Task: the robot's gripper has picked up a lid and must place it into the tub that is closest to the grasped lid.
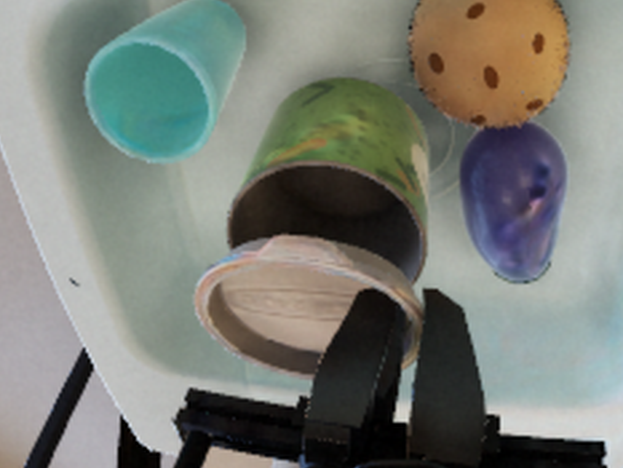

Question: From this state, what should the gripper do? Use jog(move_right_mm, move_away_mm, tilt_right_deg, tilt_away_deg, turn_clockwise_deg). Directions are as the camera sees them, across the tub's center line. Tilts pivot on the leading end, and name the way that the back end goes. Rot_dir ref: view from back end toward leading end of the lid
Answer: jog(-0.7, -0.2, -1, -10, 0)
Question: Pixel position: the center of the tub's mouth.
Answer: x=324, y=246
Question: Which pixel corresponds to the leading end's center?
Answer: x=314, y=298
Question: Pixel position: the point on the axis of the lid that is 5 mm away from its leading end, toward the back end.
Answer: x=311, y=313
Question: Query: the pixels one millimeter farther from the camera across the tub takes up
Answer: 2.4
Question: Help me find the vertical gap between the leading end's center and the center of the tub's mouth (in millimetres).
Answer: 22.1 mm
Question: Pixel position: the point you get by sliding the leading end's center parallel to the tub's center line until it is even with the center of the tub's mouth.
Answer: x=326, y=247
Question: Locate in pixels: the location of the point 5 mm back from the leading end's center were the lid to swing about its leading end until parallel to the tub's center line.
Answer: x=311, y=311
